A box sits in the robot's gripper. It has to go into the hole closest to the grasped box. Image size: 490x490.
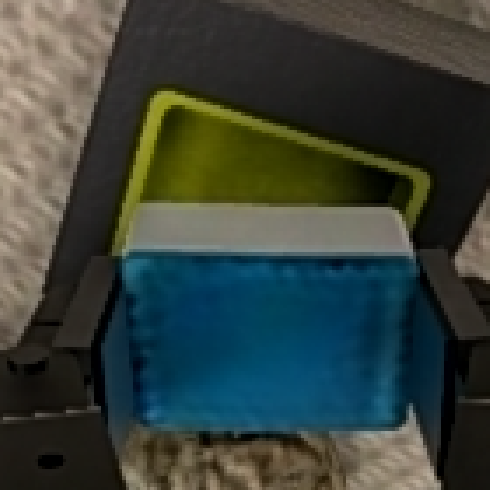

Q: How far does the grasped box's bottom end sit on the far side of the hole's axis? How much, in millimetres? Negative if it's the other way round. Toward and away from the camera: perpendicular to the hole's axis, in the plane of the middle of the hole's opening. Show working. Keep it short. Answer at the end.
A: Leading end at (268, 287), hole at (266, 223)
Gap along the axis ≈ 15.4 mm
Pushed straight in, it lands at (268, 239)
Its miss has a component of 16.0 px to the far side
Scale that way ≈ 4.61 px/mm
Offset = 16.0 / 4.61 = 3.5 mm
Answer: 3.5
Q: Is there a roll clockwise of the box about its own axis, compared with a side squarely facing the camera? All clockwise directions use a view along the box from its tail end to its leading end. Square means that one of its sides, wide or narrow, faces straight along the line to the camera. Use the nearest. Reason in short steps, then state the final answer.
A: Across its leading end, its midline runs from (137, 284) to (398, 288)
Square to the camera, that would run from (137, 291) to (399, 280)
So it's rolled about 4° clockwise
Answer: yes
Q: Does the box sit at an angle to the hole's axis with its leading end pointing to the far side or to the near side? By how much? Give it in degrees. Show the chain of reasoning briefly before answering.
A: If it were straight, the box would be seen about 35° from end-on
It's seen about 29° from end-on
Its tail end leans 35 - 29 = 6° to the near side, so its leading end points to the far side
Answer: 6 degrees to the far side
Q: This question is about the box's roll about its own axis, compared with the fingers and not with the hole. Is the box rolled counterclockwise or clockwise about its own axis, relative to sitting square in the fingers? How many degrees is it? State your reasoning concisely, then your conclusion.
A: Across its leading end, its midline runs from (137, 284) to (398, 288)
Square in the fingers, that would run from (137, 289) to (399, 283)
So it's rolled about 2° clockwise
Answer: 2 degrees clockwise
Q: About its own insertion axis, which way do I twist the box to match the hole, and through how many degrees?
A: Clockwise, through 17 degrees.
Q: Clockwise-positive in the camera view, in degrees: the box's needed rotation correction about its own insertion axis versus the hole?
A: 17°
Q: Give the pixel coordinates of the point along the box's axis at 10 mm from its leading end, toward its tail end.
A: (270, 318)
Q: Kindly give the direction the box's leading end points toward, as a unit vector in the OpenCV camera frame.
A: [0.00, -0.28, 0.96]
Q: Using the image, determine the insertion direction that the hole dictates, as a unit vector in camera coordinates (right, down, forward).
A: [0.01, -0.38, 0.93]
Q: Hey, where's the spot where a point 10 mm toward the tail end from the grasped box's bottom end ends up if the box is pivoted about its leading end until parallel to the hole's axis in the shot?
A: (269, 323)
